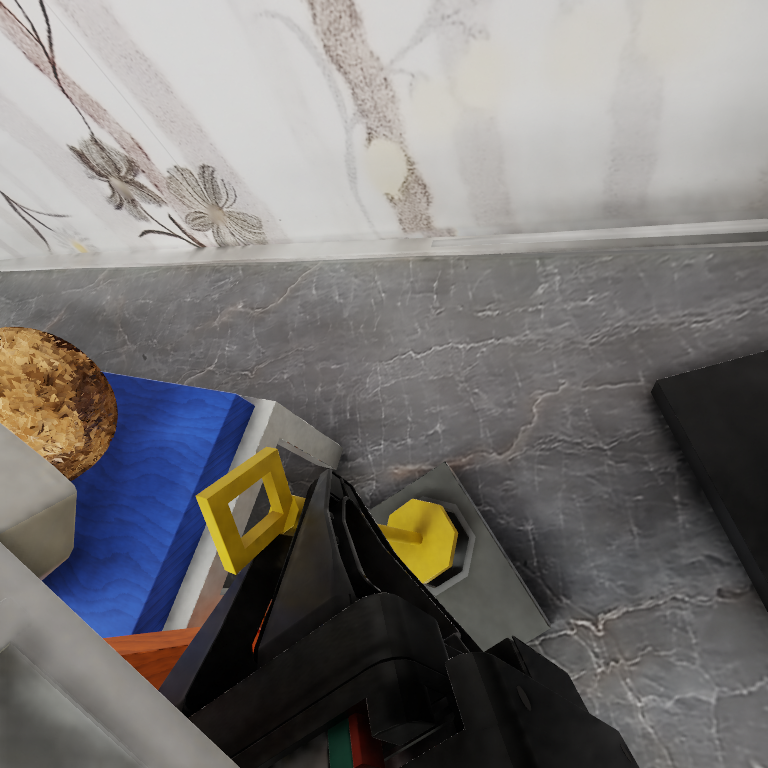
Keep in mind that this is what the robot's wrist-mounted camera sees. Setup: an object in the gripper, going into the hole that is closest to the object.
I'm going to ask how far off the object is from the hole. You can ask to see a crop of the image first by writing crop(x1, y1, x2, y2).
crop(250, 400, 560, 710)
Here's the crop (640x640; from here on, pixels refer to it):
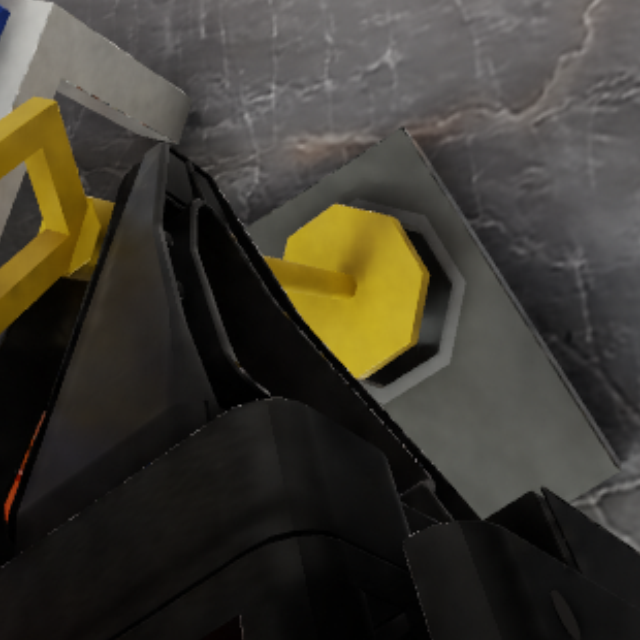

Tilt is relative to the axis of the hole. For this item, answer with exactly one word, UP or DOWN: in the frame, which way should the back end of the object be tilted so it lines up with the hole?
UP

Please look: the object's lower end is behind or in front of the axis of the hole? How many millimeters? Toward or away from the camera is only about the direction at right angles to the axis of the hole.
3.1 mm behind

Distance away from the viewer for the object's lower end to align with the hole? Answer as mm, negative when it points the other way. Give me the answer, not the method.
-3.1

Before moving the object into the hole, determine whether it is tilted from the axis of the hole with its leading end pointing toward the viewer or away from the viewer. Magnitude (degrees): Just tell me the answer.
8° toward

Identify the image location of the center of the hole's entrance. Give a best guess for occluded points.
(369, 295)

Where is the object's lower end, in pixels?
(353, 288)

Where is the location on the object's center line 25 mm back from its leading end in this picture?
(308, 279)

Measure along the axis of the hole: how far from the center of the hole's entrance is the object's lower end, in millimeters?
4.9 mm

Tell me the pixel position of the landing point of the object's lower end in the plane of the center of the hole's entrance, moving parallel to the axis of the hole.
(358, 290)

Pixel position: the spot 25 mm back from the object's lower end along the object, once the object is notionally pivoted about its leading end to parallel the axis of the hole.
(324, 276)
